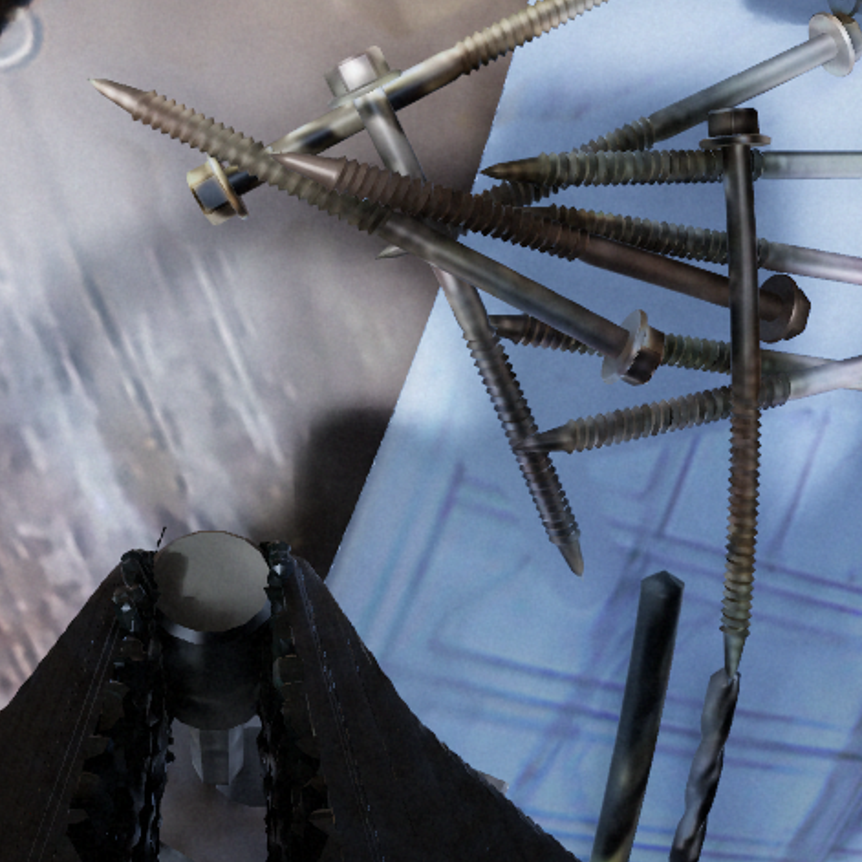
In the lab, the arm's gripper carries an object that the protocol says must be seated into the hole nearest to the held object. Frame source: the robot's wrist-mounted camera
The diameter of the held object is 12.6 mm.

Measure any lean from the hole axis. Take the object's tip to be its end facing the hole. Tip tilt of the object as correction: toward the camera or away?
As correction, the tip should be tilted 12.2° toward the camera.
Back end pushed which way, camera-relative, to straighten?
Away from the camera.
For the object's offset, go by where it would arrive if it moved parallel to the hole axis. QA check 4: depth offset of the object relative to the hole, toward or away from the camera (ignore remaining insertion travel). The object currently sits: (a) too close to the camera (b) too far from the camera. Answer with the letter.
a
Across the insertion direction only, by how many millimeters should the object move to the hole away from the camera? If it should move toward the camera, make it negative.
+2.1 mm
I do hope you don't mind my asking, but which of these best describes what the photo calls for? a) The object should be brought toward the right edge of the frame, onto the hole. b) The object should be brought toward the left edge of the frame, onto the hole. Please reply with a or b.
a
